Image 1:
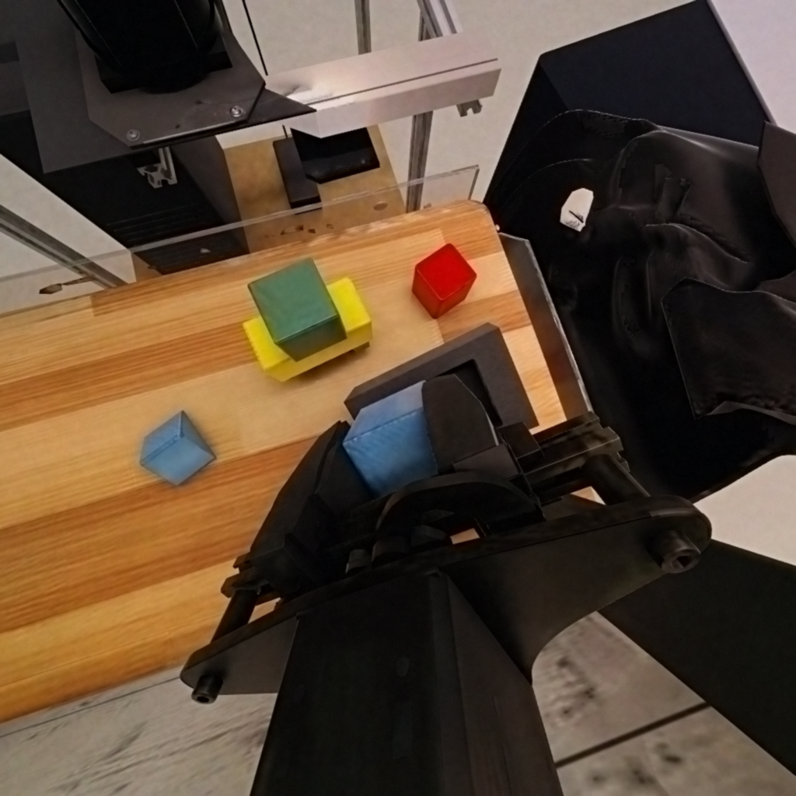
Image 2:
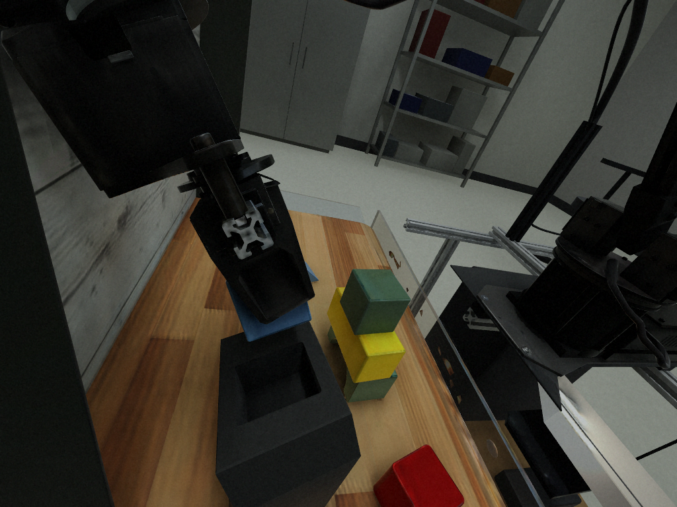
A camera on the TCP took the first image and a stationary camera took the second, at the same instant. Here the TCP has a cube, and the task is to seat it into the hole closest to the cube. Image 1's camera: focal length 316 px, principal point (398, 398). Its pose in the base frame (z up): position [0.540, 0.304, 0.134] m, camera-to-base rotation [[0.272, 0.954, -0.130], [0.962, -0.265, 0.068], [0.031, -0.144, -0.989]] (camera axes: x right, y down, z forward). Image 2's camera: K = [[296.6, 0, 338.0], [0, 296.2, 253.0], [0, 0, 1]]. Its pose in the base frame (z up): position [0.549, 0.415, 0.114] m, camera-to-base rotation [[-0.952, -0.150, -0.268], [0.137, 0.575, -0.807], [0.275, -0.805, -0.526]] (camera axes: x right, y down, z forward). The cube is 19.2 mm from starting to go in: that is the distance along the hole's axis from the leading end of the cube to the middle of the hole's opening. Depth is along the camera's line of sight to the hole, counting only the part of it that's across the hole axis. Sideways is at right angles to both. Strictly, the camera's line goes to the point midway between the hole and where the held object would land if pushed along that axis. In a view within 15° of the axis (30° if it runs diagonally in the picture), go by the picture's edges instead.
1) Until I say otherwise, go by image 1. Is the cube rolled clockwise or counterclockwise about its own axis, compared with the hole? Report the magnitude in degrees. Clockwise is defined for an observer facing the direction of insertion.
1° clockwise
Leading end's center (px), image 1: (408, 424)
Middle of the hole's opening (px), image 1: (453, 408)
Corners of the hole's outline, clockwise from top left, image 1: (402, 391), (474, 358), (504, 424), (434, 453)
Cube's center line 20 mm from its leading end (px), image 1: (404, 448)
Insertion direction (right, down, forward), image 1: [0.08, -0.31, 0.95]
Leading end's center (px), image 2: (276, 315)
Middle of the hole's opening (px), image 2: (274, 377)
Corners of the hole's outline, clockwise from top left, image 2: (234, 366), (303, 341), (322, 391), (236, 427)
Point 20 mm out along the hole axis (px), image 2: (262, 342)
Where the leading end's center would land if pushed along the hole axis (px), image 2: (286, 346)
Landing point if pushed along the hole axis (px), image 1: (410, 408)
